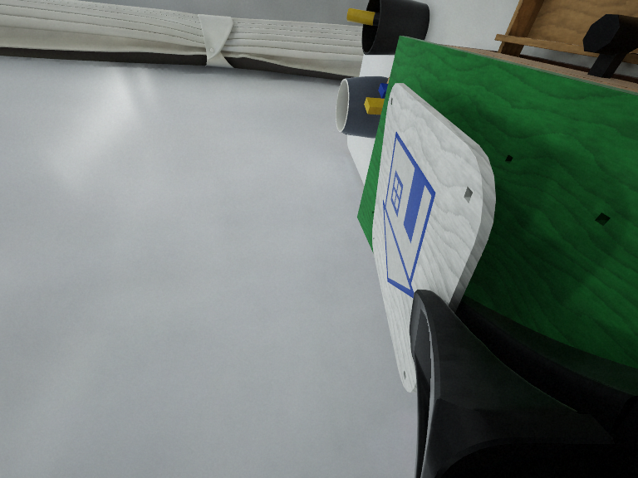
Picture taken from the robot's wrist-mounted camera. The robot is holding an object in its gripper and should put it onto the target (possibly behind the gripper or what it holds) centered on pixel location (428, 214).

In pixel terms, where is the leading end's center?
(404,227)
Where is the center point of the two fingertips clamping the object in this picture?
(432,307)
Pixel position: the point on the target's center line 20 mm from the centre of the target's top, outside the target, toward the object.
(400,214)
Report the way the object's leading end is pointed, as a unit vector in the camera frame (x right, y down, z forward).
[1.00, -0.01, -0.02]
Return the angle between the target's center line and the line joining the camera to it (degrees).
58°
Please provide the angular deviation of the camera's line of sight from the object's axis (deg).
74°
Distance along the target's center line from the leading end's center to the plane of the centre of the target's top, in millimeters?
27.3 mm
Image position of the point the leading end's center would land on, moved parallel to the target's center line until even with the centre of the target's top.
(447,227)
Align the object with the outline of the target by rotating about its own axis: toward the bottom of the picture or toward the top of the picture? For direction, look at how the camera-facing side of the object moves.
Down
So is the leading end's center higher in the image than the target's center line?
No
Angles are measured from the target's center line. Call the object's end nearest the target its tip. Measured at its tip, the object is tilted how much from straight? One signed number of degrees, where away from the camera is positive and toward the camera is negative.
-12°
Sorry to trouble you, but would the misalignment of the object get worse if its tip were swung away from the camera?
No
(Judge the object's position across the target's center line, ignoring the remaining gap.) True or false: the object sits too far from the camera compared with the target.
False
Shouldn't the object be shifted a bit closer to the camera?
No
